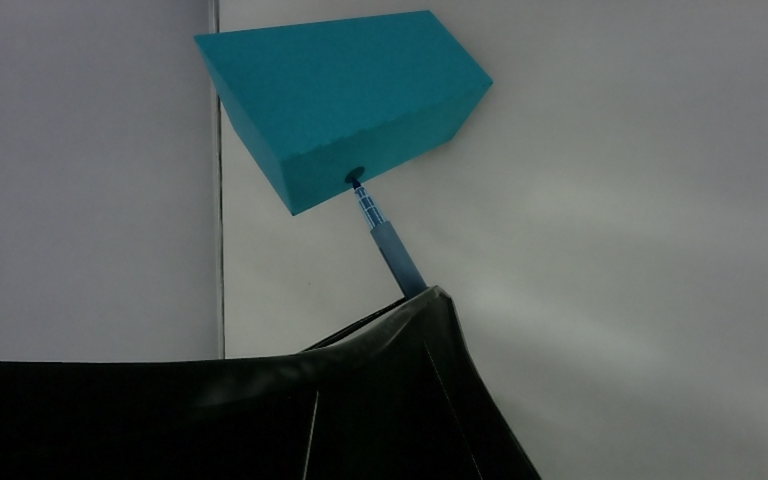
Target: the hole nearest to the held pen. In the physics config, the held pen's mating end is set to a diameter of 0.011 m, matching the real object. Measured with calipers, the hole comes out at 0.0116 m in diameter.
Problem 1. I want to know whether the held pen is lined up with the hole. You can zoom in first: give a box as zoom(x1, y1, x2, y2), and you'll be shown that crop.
zoom(300, 150, 410, 260)
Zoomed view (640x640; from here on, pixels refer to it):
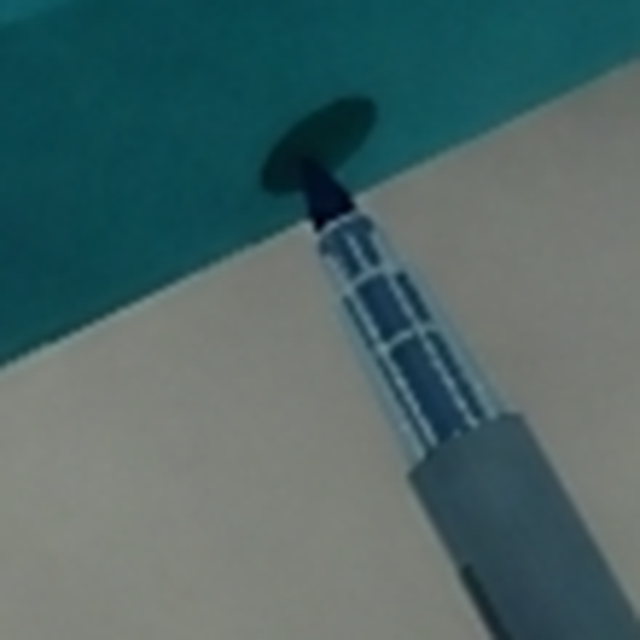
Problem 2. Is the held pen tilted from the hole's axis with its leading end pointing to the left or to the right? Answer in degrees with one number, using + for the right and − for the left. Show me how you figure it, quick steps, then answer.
Leading end at (307, 166)
30 mm back along its center line: (482, 479)
If it were straight, that would be at (519, 454)
The difference has a component of 44.3 px to the left
At about 12.45 px/mm, that's 44.3 / 12.45 = 3.6 mm
Its back end leans asin(3.6 / 30) = 7° that way, so its leading end points to the right
=> 7
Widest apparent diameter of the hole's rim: 142 px
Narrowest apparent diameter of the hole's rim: 61 px
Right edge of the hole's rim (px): (375, 103)
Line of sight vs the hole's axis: 66°
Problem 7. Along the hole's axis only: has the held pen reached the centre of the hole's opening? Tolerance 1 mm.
Yes
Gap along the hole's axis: 0.4 mm
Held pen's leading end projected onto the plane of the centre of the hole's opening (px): (304, 163)
